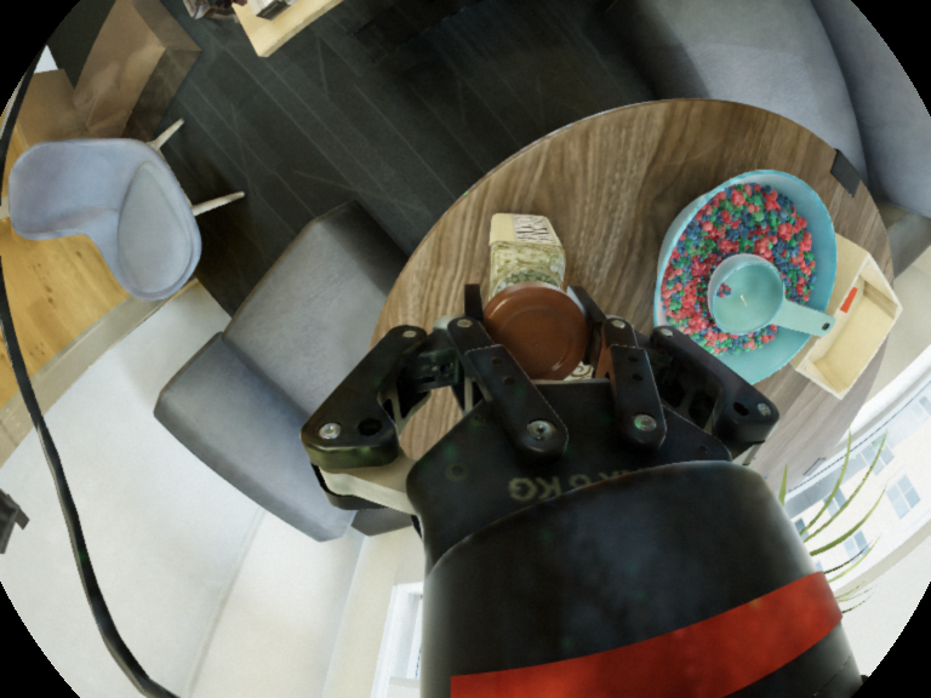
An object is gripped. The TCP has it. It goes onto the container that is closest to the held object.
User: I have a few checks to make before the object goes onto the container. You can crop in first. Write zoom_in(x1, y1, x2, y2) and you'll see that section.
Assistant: zoom_in(430, 230, 630, 430)
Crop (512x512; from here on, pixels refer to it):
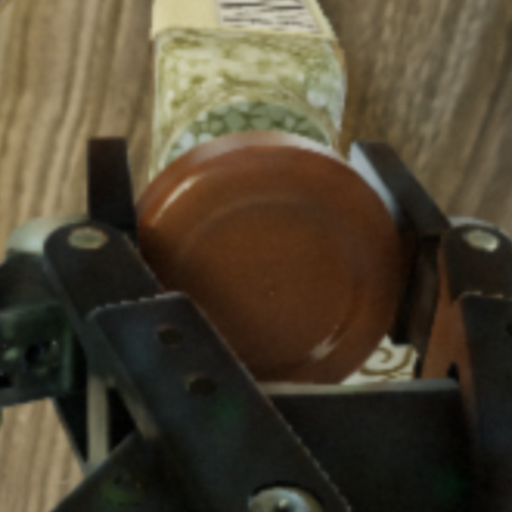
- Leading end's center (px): [256, 262]
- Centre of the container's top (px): [250, 185]
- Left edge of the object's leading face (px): [122, 286]
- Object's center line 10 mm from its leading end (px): [266, 284]
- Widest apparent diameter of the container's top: 190 px
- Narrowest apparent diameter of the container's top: 167 px
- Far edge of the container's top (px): [261, 265]
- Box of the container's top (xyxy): [156, 97, 344, 265]
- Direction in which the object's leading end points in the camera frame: [0.01, -0.39, 0.92]
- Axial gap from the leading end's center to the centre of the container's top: 29.1 mm
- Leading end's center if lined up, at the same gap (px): [262, 265]
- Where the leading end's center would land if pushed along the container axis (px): [245, 181]

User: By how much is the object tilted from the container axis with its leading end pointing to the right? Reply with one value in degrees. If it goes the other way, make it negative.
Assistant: -7

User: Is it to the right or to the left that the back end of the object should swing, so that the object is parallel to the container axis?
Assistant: Left

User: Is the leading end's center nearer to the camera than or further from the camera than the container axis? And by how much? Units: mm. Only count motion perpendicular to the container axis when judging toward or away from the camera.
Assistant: Nearer, 0.8 mm

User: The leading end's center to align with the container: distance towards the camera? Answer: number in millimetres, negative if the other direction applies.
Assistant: -0.8

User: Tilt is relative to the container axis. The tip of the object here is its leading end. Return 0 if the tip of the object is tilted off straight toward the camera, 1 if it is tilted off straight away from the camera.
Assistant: 1
